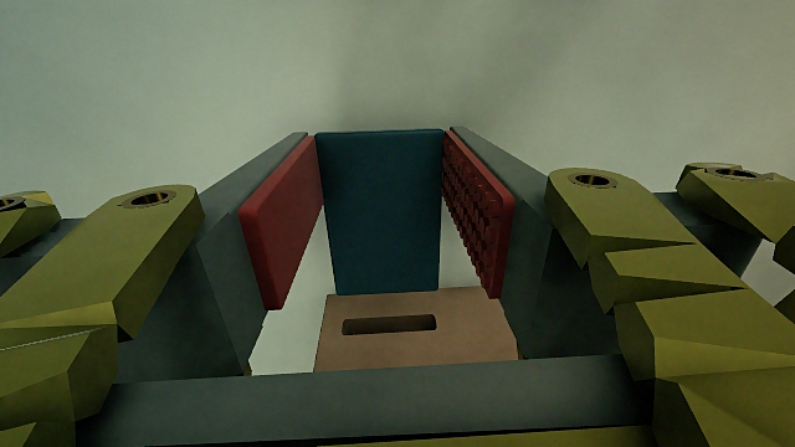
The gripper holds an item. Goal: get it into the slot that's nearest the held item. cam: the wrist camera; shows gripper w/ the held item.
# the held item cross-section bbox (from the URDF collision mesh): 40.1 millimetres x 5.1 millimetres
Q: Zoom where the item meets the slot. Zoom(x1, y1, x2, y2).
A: zoom(160, 77, 530, 447)
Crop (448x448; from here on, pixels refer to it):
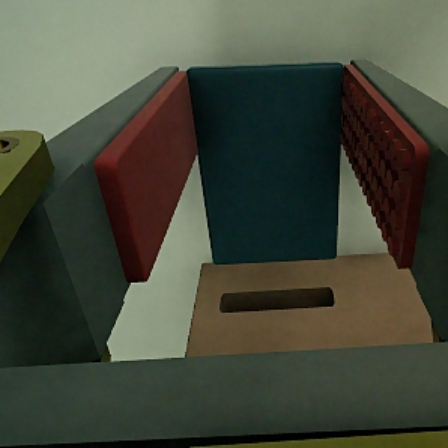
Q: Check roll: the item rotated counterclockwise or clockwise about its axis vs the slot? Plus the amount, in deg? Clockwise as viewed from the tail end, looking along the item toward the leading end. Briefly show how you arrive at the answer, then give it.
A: Across its leading end, its midline runs from [213, 261] to [336, 255]
Matched to the slot, that would run from [213, 262] to [336, 255]
So it's rolled about 0°
Answer: 0°
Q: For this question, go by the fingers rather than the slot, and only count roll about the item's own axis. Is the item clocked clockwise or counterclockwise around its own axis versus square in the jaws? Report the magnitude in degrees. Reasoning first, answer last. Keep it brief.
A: Across its leading end, its midline runs from [213, 261] to [336, 255]
Square in the fingers, that would run from [213, 262] to [336, 255]
So it's rolled about 0°
Answer: 0°
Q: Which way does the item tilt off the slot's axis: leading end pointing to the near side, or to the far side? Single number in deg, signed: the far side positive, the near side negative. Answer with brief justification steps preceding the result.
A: If it were straight, the item would be seen about 46° from end-on
It's seen about 51° from end-on
Its tail end leans 51 - 46 = 5° to the far side, so its leading end points to the near side
Answer: -5
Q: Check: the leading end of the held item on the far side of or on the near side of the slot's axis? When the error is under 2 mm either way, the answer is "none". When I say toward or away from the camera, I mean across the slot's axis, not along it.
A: Near side
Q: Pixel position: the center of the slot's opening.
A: [277, 299]
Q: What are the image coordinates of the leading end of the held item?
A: [275, 258]
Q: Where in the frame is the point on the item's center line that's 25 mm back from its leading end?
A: [271, 192]
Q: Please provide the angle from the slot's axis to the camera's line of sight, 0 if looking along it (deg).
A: 40°
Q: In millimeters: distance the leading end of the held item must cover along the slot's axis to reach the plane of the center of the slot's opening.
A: 31.8 mm
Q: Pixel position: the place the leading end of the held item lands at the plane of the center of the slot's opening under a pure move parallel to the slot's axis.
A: [278, 321]
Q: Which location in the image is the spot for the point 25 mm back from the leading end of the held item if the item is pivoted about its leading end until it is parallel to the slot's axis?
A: [271, 196]
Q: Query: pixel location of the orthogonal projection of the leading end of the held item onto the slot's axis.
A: [273, 238]
